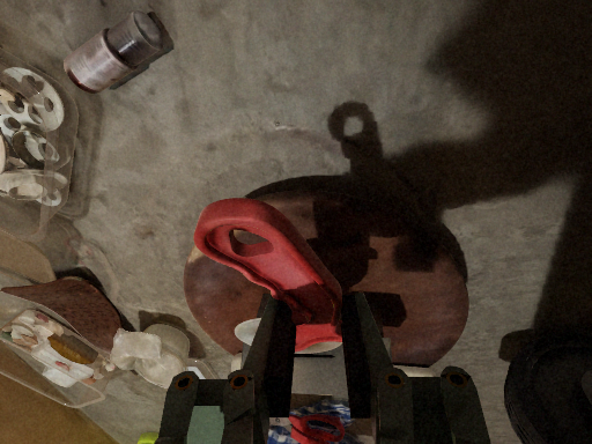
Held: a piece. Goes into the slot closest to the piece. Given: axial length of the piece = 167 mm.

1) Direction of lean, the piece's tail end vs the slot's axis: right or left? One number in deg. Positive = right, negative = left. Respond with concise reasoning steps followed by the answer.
Leading end at (293, 353)
50 mm back along its center line: (286, 330)
If it were straight, that would be at (285, 353)
The difference has a component of 0.1 px left
At about 1.65 px/mm, that's 0.1 / 1.65 = 0.1 mm
Its tail end leans asin(0.1 / 50) = 0° that way
Answer: 0
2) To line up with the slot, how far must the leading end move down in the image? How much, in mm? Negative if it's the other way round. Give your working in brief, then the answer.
Leading end at (293, 353), slot at (295, 355)
Gap along the axis ≈ 4.3 mm
Pushed straight in, it lands at (293, 353)
Its miss has a component of 2.0 px up in the image
Scale that way ≈ 1.45 px/mm
Offset = 2.0 / 1.45 = 1.4 mm
Answer: 1.4
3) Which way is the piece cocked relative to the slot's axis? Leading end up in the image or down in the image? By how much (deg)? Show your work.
Leading end at (293, 353)
50 mm back along its center line: (286, 330)
If it were straight, that would be at (285, 353)
The difference has a component of 22.8 px up in the image
At about 1.78 px/mm, that's 22.8 / 1.78 = 12.8 mm
Its tail end leans asin(12.8 / 50) = 15° that way, so its leading end points down in the image
Answer: 15° down
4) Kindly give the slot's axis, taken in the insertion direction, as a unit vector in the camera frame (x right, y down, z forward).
[0.08, 0.39, 0.92]
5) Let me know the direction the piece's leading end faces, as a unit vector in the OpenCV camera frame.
[0.08, 0.61, 0.79]
